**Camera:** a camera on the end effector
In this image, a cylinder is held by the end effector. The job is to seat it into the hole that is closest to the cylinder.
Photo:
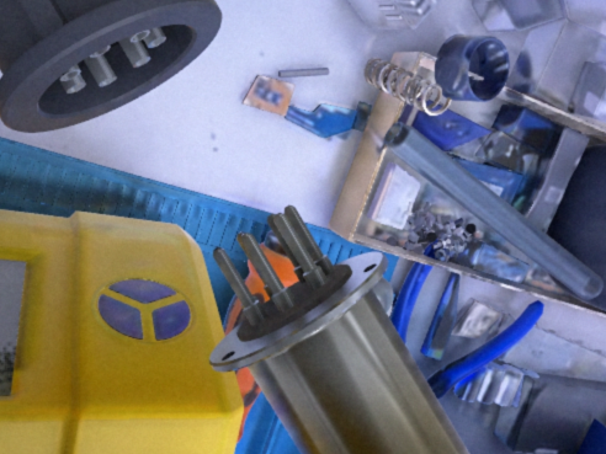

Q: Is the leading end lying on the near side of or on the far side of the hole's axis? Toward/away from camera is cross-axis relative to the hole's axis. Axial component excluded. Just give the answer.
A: Far side
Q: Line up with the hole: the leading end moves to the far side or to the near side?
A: Near side
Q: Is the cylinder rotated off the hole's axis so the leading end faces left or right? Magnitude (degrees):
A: 1° left
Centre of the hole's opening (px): (120, 73)
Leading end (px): (250, 228)
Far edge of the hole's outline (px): (133, 91)
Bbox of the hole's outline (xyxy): [40, 26, 194, 116]
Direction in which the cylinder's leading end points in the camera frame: [-0.51, -0.86, -0.08]
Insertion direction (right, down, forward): [-0.50, -0.86, -0.07]
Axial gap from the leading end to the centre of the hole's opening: 2.5 cm
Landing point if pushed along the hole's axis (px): (156, 69)
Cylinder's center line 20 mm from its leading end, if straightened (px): (321, 348)
